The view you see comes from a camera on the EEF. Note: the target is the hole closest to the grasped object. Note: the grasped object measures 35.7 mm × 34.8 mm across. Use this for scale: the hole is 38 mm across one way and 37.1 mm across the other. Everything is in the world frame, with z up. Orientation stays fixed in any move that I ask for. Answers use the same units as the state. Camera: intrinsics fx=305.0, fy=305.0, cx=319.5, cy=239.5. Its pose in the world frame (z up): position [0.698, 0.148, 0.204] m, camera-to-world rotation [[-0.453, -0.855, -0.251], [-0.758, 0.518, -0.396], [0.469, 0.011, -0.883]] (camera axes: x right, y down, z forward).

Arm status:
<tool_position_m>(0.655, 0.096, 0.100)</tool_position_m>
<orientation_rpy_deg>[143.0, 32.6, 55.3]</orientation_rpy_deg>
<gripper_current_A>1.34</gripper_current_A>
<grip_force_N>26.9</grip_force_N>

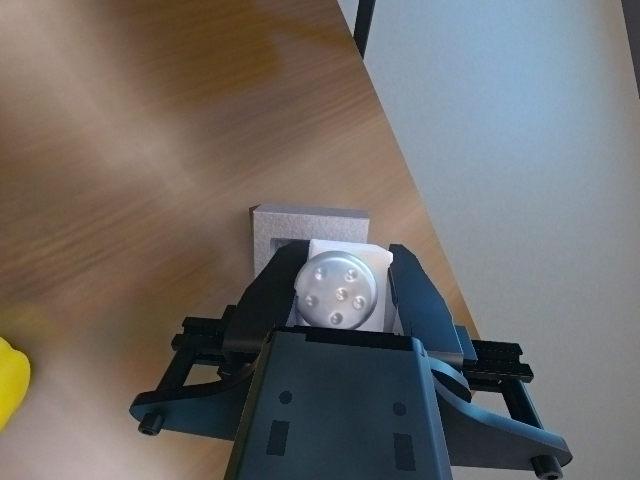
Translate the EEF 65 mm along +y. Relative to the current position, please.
(0.000, 0.065, 0.000)
